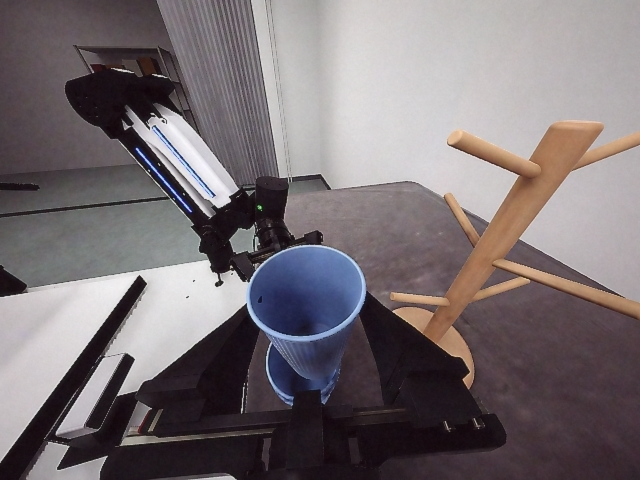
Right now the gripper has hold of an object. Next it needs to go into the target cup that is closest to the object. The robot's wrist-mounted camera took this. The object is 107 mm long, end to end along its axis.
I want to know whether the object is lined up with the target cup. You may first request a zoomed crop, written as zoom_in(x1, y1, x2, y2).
zoom_in(170, 230, 380, 440)
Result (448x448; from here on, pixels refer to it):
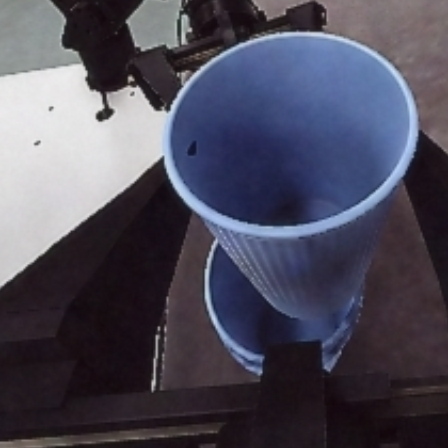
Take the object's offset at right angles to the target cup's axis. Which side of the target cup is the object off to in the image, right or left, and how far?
Right, 13.0 mm
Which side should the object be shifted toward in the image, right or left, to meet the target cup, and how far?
Left, 13.0 mm
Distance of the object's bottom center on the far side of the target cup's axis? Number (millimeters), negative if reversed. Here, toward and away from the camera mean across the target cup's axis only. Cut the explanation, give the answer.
-4.2
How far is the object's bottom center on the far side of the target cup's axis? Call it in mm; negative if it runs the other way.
-4.2
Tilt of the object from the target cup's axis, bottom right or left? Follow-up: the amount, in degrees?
Right, 1°
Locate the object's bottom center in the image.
(310, 252)
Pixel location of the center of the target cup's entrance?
(285, 262)
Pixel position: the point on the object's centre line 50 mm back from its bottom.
(303, 199)
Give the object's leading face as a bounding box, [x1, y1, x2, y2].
[253, 199, 367, 320]
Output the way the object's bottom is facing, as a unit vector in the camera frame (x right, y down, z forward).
[0.05, 0.80, 0.60]
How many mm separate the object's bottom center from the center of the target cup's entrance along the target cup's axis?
Can't tell exactly at this size: about 1 to 26 mm. A closer look would settle it.
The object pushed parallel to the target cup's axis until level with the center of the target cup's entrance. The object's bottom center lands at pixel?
(311, 265)
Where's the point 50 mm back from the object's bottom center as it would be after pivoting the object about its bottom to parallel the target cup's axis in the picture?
(305, 199)
